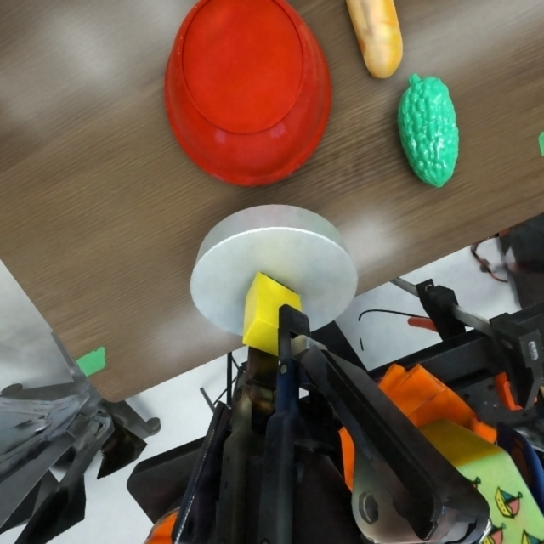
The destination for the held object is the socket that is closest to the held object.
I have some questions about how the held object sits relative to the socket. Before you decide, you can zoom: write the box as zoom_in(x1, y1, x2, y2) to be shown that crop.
zoom_in(190, 230, 340, 380)
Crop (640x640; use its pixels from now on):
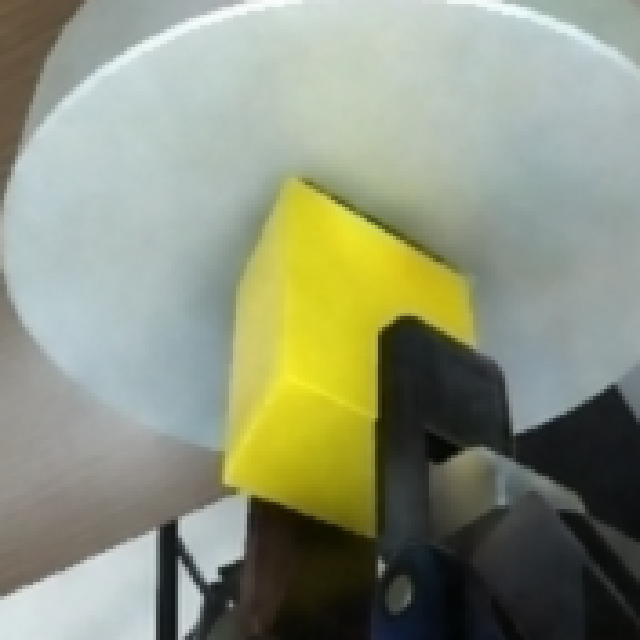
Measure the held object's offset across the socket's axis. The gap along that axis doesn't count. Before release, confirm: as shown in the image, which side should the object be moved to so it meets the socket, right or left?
Right
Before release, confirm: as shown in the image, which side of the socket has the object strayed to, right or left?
Left
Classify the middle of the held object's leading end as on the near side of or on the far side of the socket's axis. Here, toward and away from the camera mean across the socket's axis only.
near side
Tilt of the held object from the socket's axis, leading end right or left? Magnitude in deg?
right, 1°
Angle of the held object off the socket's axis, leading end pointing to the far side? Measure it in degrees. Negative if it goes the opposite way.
1
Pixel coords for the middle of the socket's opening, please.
(361, 286)
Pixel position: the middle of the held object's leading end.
(352, 282)
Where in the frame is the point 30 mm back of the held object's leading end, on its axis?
(356, 431)
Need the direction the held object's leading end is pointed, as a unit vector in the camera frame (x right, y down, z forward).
[-0.02, -0.68, 0.73]
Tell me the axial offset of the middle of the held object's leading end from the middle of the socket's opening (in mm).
2.2 mm
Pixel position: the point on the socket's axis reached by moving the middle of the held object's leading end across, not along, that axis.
(361, 295)
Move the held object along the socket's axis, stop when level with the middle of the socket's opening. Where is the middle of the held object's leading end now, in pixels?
(351, 272)
